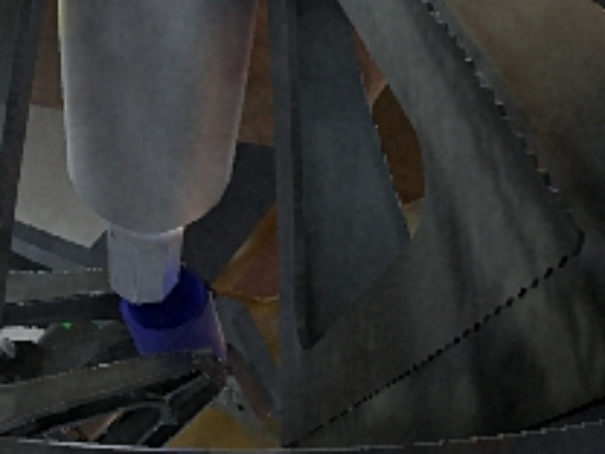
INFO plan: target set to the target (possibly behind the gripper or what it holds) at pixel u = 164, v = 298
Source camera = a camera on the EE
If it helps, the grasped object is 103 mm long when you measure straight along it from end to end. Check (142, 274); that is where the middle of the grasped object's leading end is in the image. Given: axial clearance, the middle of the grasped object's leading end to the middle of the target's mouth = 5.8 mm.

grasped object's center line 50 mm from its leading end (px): (150, 85)
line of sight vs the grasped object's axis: 33 degrees
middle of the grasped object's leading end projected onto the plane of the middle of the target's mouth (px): (149, 292)
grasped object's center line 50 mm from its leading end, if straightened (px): (69, 67)
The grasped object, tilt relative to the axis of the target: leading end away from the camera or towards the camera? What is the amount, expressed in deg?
away, 10 degrees
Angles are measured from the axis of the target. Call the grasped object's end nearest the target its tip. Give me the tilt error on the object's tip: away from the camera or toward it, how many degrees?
Away from the camera, 10°
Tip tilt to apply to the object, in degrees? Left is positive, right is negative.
-12°
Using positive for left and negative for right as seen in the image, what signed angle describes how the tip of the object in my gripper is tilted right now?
12°
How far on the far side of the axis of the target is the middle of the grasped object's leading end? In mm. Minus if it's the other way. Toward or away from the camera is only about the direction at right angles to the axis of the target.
+3.0
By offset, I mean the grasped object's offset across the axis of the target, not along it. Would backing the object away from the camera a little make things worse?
Yes
